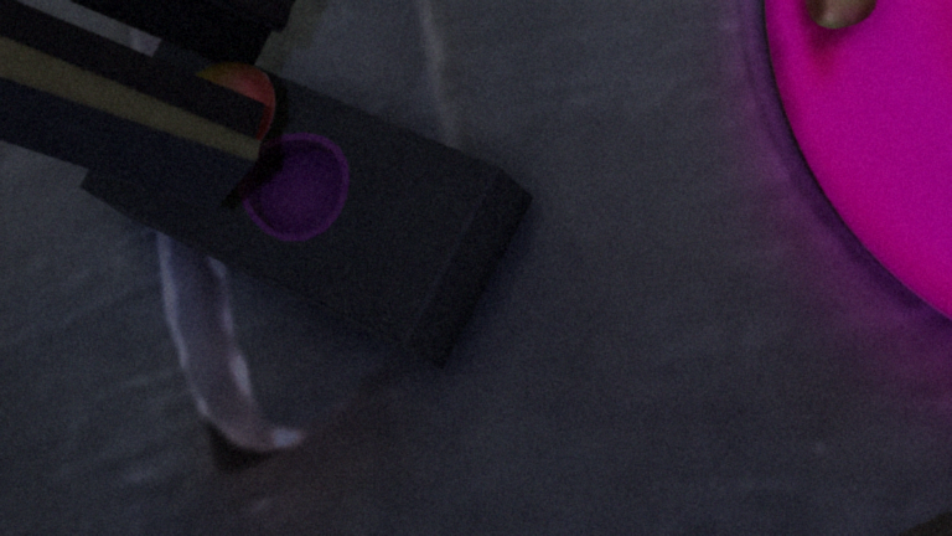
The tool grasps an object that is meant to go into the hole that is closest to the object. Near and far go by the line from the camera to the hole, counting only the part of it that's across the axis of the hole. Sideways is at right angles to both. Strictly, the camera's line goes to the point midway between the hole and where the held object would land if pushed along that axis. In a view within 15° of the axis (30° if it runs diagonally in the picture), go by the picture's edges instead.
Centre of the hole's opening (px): [292, 186]
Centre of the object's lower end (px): [236, 113]
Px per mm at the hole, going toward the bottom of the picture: 5.3
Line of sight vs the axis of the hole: 37°
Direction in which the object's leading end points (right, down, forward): [0.55, 0.32, 0.77]
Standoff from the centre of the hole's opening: 2.22 cm

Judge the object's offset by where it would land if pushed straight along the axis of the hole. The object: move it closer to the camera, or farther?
Closer

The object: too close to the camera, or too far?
Too far

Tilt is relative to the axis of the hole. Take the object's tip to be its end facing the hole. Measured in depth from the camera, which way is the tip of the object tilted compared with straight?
Toward the camera

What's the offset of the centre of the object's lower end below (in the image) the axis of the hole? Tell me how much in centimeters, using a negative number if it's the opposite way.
-0.47

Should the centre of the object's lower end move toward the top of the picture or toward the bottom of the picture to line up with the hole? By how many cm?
Down, 0.47 cm

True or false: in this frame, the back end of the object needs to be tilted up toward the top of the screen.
True

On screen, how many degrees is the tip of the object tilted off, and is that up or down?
5°, up
